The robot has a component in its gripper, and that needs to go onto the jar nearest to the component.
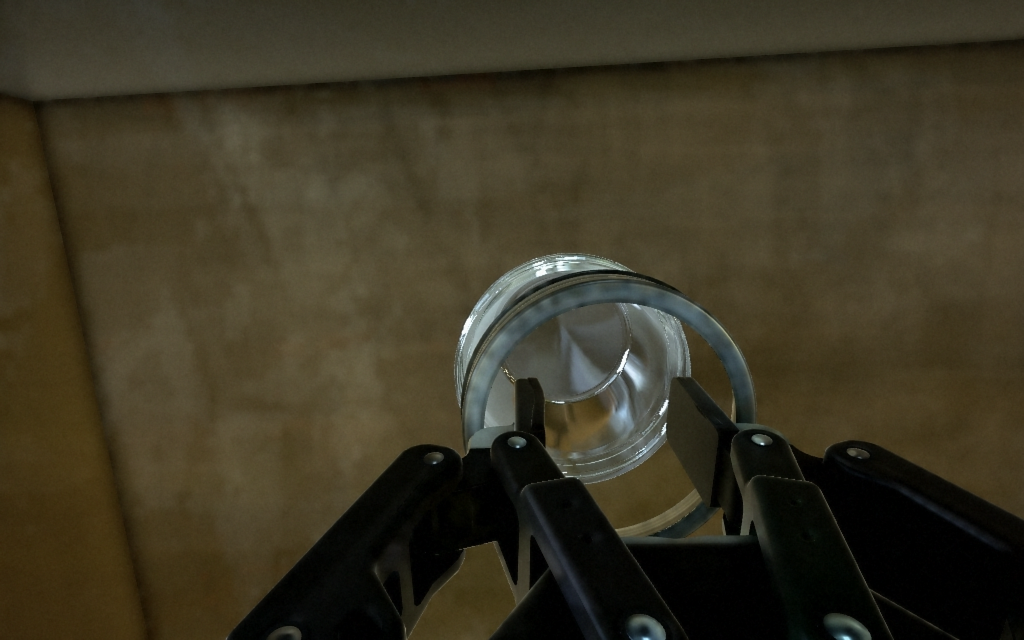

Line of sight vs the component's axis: 22°
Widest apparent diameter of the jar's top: 236 px
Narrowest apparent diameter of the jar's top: 222 px
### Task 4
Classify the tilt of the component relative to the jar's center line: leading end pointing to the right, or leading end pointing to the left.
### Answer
Left
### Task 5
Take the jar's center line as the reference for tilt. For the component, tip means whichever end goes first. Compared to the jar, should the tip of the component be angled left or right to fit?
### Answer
Right.
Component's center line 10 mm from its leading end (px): (606, 419)
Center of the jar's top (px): (573, 378)
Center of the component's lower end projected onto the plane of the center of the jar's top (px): (592, 387)
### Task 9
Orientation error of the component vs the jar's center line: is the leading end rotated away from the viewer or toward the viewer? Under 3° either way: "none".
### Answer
none
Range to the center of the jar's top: 19.3 cm
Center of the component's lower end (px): (599, 408)
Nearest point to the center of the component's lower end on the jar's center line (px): (579, 398)
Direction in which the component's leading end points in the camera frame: [-0.02, -0.18, 0.98]
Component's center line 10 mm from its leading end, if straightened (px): (604, 420)
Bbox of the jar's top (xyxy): [458, 262, 690, 485]
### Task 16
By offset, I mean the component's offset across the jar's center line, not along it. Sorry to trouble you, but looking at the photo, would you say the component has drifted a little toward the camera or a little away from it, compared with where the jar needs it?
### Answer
away
